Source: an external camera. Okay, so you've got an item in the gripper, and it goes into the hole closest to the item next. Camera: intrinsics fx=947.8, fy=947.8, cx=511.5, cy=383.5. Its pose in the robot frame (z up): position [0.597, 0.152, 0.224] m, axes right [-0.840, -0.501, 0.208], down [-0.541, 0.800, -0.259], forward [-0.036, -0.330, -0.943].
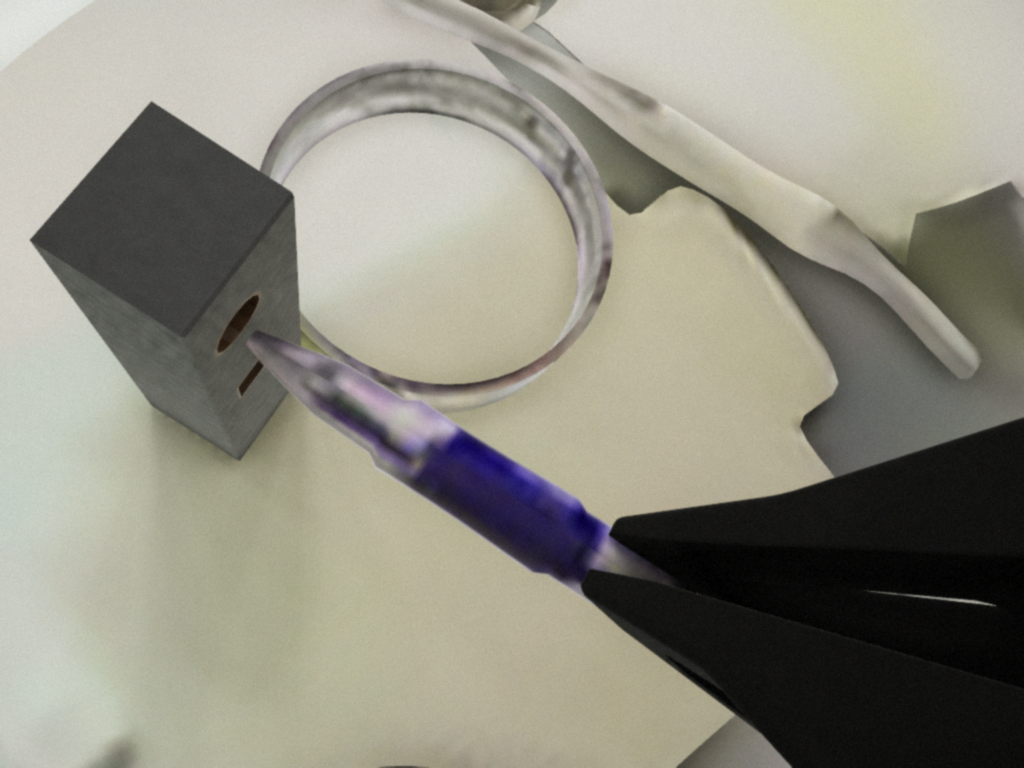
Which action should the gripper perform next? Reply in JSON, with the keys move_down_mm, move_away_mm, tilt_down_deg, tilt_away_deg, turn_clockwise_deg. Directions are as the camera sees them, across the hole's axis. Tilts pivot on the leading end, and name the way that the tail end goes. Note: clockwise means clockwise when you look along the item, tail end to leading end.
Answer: {"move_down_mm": -0.7, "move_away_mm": -3.1, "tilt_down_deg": 0, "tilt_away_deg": 0, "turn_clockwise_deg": 0}

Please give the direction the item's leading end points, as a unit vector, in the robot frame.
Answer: [1.00, 0.00, 0.01]

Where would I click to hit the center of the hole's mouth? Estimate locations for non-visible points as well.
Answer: (238, 323)

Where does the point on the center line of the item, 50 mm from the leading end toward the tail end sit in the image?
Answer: (530, 517)

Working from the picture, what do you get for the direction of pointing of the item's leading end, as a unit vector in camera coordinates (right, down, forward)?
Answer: [-0.84, -0.54, -0.04]

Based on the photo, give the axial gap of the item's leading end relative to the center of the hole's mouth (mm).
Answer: 2 mm

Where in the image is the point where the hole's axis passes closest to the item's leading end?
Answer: (250, 331)

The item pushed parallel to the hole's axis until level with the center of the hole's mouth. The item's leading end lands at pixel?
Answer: (239, 330)
